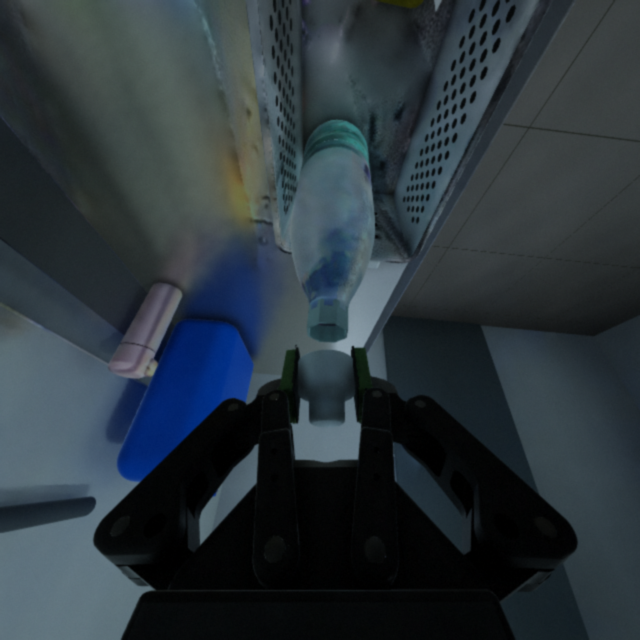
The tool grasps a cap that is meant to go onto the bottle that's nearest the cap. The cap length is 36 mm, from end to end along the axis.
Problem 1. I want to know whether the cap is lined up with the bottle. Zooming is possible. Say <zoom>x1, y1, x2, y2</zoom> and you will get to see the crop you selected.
<zoom>240, 280, 410, 450</zoom>
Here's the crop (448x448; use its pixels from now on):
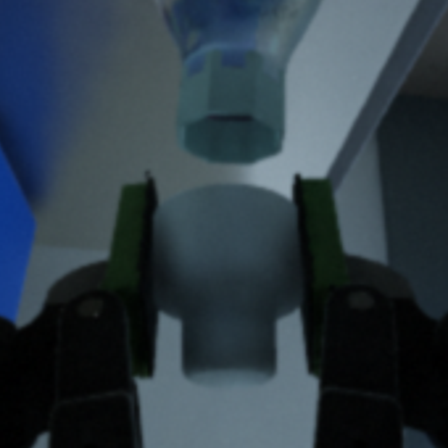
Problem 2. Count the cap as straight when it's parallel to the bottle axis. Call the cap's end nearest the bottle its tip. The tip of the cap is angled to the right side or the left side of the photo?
It is angled to the left side.
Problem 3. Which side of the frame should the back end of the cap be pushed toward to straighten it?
Left
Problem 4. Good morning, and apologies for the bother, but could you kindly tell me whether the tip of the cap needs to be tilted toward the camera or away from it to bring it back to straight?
Toward
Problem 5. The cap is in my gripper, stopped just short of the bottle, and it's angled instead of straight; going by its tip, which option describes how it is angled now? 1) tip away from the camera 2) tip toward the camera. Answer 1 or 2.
1
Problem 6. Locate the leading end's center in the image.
(226, 216)
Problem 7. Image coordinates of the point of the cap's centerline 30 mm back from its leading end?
(228, 348)
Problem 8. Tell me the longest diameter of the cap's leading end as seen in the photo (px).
147 px
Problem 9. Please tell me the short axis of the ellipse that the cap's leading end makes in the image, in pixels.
66 px
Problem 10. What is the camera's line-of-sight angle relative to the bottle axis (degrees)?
61 degrees
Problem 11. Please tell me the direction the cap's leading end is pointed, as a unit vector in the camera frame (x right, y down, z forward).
[0.00, -0.81, 0.59]
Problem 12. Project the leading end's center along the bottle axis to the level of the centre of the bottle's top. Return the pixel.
(230, 133)
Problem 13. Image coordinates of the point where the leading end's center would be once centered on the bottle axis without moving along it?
(225, 221)
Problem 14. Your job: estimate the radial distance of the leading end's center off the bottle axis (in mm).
3.2 mm
